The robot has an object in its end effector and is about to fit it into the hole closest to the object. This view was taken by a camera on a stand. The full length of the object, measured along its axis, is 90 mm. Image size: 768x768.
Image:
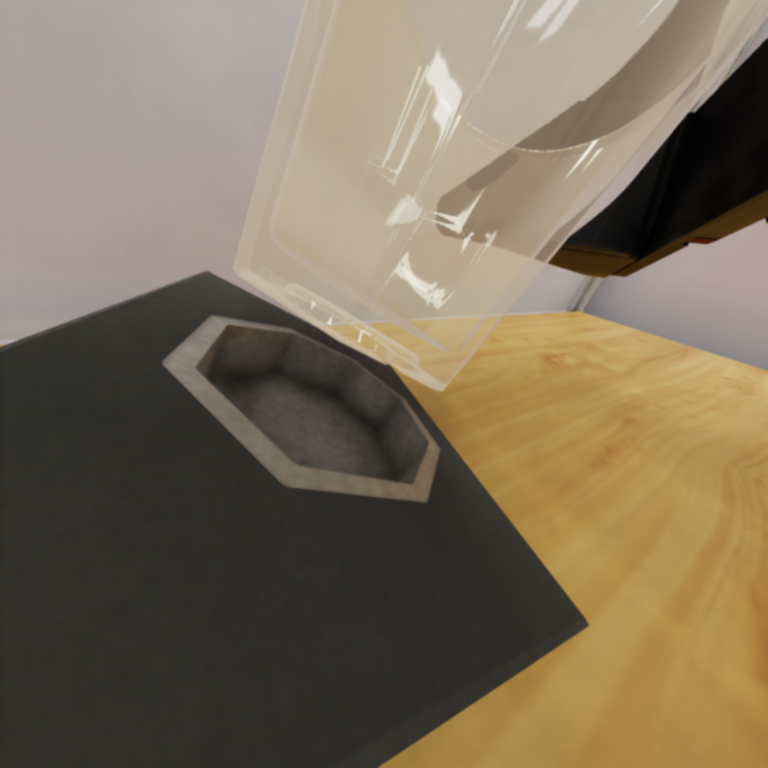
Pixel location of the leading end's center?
[354, 332]

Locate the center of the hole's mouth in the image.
[337, 388]

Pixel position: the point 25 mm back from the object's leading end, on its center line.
[397, 254]

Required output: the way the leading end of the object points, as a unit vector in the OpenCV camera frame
[-0.51, 0.84, 0.20]

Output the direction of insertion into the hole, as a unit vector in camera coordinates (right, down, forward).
[-0.55, 0.79, 0.28]

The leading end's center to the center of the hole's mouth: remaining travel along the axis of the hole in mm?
17.6 mm

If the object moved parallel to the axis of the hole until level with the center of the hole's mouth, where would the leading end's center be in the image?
[326, 379]

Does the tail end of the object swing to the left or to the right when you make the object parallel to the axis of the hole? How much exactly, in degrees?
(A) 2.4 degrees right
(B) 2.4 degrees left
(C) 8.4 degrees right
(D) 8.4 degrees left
A

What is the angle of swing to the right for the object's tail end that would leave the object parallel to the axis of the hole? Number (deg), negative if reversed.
2.4

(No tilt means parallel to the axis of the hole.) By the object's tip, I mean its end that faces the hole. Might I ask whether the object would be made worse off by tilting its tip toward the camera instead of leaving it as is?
Yes

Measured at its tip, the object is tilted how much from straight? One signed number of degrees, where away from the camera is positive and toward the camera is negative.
-5.5°
